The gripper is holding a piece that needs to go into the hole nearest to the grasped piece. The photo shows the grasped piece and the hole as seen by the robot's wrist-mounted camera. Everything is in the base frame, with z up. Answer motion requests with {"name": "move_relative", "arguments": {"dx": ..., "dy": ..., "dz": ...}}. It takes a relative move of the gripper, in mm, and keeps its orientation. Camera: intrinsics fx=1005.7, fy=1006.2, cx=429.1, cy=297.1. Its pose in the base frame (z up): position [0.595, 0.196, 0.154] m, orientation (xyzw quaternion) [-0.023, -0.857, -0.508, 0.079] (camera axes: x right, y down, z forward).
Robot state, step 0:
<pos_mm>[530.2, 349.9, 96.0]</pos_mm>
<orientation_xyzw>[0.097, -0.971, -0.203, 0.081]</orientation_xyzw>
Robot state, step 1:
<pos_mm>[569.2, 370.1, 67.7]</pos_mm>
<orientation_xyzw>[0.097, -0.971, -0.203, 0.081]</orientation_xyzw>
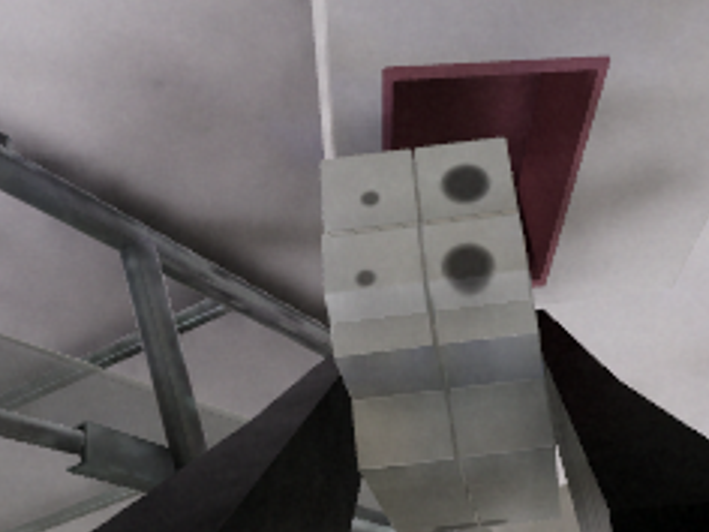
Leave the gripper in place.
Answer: {"name": "move_relative", "arguments": {"dx": 0.0, "dy": 0.0, "dz": 0.0}}
